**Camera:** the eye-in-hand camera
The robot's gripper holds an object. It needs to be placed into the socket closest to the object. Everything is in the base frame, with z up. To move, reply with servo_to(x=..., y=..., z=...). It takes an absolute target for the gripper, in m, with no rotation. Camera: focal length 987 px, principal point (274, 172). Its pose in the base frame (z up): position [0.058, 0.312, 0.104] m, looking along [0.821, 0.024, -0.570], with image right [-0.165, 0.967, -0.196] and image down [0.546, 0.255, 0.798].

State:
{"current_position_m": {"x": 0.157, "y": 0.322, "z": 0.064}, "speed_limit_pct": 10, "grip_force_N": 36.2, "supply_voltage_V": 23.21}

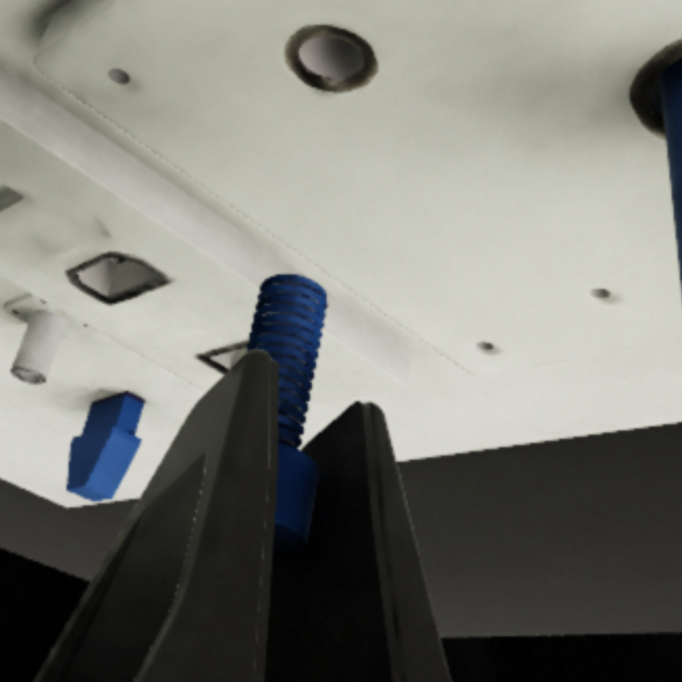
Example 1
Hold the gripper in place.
servo_to(x=0.157, y=0.322, z=0.064)
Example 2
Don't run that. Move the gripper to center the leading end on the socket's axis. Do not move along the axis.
servo_to(x=0.154, y=0.320, z=0.064)
